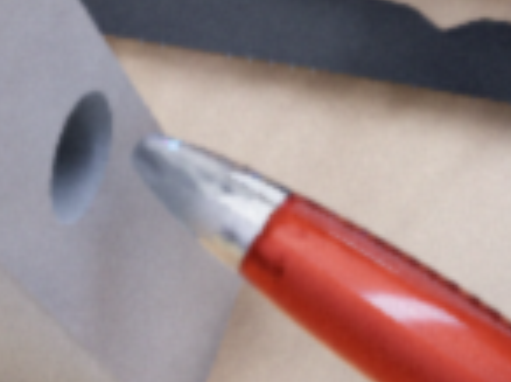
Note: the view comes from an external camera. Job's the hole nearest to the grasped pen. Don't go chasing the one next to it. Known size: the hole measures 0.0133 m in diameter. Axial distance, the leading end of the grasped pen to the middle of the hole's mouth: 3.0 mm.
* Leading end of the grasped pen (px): (138, 146)
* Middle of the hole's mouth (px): (82, 157)
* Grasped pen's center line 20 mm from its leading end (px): (307, 260)
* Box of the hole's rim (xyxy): [50, 90, 112, 223]
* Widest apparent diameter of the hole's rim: 137 px
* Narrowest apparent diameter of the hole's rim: 53 px
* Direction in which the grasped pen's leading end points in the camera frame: [-0.83, -0.56, -0.01]
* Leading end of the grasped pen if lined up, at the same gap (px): (111, 164)
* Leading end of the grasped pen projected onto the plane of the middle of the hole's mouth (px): (110, 139)

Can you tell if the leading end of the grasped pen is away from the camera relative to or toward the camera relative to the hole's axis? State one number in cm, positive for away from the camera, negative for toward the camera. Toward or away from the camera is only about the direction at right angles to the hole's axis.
0.58

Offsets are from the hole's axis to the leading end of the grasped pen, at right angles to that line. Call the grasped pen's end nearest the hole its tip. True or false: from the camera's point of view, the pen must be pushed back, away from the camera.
False

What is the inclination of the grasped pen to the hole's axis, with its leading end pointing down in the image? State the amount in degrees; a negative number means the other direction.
-20.3

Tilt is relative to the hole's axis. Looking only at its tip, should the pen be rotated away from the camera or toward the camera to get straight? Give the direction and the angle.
Away from the camera, 9.7°

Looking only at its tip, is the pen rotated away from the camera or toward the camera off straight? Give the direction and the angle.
Toward the camera, 9.7°
